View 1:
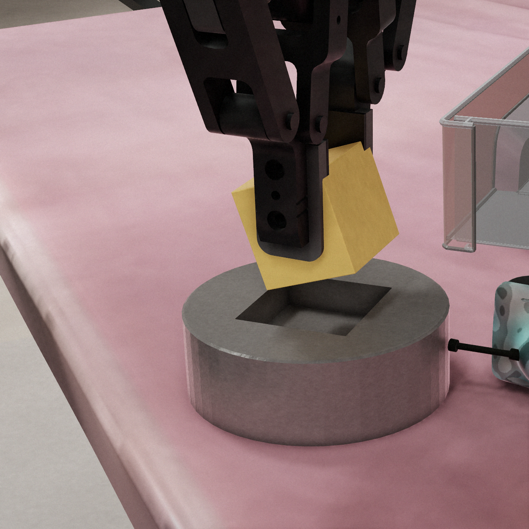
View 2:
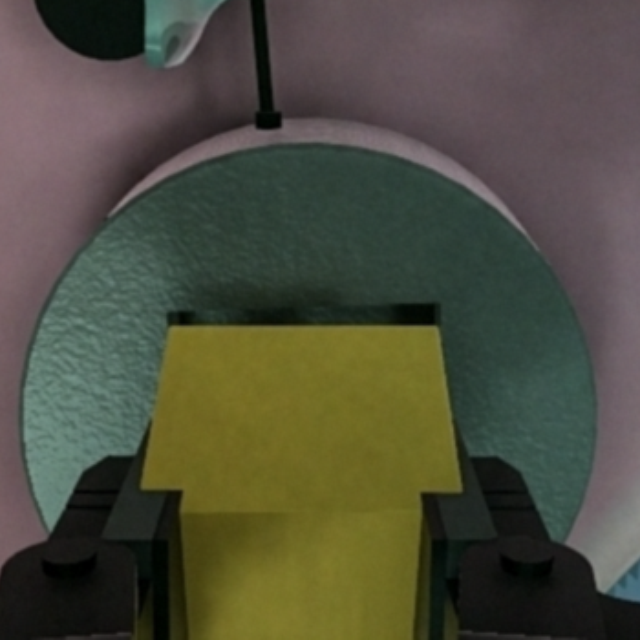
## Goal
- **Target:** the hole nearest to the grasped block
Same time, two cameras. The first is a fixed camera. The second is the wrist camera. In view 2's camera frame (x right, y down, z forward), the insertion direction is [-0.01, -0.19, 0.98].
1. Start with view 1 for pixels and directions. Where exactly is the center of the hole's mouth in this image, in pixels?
[314, 303]
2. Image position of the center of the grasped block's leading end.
[333, 262]
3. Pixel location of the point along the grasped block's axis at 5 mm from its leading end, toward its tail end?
[328, 247]
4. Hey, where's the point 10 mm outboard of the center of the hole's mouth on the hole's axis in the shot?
[313, 274]
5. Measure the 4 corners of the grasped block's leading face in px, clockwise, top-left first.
[266, 290], [314, 251], [399, 233], [355, 273]
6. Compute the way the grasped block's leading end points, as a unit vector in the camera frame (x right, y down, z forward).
[0.33, 0.92, 0.22]
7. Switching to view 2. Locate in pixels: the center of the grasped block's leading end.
[304, 423]
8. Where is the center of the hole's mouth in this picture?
[308, 430]
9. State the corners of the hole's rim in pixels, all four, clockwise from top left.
[166, 311], [440, 302], [445, 544], [182, 553]
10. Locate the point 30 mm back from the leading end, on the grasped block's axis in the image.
[302, 598]
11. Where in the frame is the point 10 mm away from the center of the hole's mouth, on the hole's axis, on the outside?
[307, 457]
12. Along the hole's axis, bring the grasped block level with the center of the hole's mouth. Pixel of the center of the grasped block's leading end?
[306, 384]
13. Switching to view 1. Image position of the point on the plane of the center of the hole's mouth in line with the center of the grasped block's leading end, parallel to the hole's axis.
[335, 306]
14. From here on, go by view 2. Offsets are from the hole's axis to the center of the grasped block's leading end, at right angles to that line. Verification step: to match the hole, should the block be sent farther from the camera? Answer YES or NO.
YES
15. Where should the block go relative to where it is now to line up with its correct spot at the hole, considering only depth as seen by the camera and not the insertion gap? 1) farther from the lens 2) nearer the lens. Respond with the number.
1
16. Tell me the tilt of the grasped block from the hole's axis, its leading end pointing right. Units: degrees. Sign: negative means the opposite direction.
-2
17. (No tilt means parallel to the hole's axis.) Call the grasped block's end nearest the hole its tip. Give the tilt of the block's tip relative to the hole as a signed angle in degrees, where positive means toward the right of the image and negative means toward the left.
-2°
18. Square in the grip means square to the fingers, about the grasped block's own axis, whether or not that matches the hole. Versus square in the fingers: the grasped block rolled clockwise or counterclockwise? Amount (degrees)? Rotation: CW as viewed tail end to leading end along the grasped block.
0°
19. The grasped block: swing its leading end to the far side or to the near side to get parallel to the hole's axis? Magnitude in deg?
far side, 19°
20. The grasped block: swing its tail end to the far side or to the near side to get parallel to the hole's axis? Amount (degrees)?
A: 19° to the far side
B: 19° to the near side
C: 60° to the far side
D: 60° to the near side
B
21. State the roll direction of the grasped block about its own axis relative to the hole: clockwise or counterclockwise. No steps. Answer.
clockwise
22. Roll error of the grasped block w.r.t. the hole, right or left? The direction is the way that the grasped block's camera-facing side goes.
right
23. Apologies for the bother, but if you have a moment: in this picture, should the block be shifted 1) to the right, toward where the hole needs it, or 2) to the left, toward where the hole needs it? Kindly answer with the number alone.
1
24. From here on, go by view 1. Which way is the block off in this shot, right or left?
It's off to the right.
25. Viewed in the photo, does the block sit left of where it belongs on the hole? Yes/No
No
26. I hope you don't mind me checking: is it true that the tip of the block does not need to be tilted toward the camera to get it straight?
Yes
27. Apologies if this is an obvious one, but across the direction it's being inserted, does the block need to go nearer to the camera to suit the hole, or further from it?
further
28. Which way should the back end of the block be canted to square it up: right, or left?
It should be canted right.
